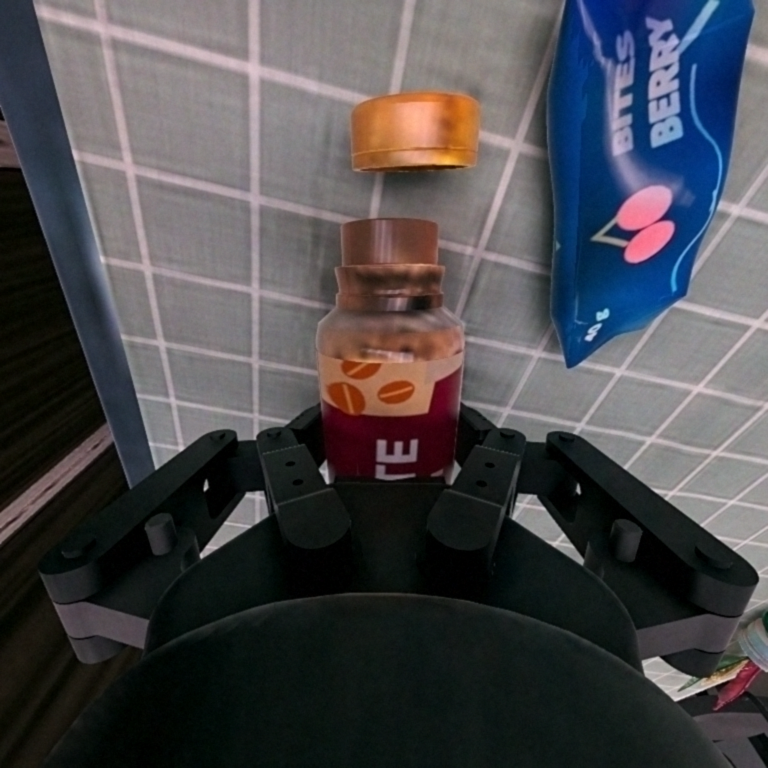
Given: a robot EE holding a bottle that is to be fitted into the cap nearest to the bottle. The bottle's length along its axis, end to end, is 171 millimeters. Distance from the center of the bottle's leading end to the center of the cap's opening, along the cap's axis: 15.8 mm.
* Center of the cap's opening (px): [413, 168]
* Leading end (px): [389, 226]
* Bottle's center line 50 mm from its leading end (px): [390, 369]
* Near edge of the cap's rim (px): [415, 165]
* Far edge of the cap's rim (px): [411, 171]
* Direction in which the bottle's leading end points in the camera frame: [-0.01, -0.95, -0.33]
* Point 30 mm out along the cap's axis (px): [411, 268]
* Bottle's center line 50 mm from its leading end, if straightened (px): [391, 358]
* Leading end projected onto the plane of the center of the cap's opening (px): [388, 169]
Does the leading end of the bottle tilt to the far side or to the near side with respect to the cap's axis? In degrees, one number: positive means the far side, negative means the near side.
13
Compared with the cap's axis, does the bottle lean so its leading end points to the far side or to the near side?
Far side
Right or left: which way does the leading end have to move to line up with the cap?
Right
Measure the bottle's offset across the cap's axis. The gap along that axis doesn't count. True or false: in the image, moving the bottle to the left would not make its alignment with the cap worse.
False
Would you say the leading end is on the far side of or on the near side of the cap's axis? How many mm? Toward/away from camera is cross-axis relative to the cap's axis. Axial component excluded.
Unclear from this view: somewhere between 20.0 mm to the near side and 2.0 mm to the far side. I'd look again from closer, or from another side.
